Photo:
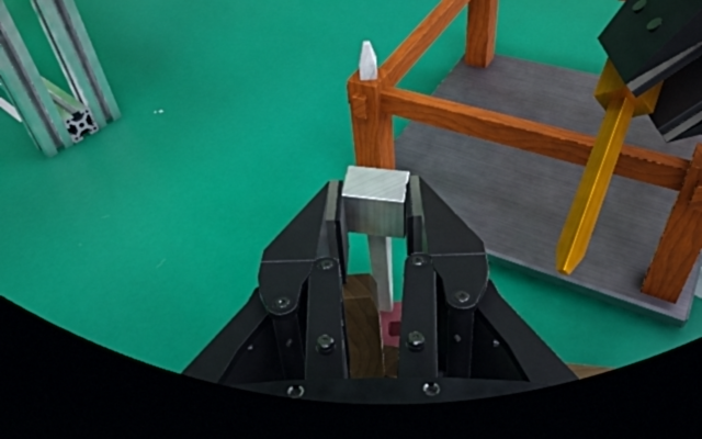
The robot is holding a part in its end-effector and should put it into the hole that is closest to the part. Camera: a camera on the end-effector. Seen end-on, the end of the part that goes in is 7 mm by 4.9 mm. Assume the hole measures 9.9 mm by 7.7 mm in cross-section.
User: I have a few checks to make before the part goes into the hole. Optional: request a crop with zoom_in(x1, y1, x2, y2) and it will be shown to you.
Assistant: zoom_in(340, 240, 450, 350)
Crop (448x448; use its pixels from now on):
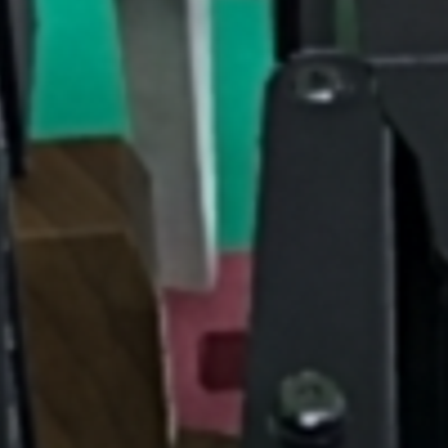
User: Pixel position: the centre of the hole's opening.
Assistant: [244, 359]
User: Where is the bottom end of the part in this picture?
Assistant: [181, 278]
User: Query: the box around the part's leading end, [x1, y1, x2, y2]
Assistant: [148, 261, 215, 296]
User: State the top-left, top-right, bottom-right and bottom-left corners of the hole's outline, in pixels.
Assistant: [195, 331], [288, 326], [294, 387], [199, 393]
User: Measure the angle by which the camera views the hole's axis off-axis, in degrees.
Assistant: 35°
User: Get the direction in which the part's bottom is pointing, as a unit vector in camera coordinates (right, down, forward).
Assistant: [0.08, 0.57, 0.81]
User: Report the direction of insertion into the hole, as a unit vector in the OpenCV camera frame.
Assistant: [0.08, 0.70, 0.71]
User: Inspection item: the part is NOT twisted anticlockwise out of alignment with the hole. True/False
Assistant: True
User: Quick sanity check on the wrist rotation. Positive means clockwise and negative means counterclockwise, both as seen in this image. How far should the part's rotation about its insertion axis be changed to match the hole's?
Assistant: -12°
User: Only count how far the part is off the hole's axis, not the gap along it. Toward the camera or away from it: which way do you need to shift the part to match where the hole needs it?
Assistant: Toward
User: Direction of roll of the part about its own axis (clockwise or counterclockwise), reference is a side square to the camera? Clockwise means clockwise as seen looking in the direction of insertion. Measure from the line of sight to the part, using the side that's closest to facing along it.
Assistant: Clockwise
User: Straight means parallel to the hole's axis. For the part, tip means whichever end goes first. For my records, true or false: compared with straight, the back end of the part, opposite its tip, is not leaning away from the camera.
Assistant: True
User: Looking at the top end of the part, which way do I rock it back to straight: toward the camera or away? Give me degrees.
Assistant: Away from the camera, 10°
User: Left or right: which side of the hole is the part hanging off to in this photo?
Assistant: left
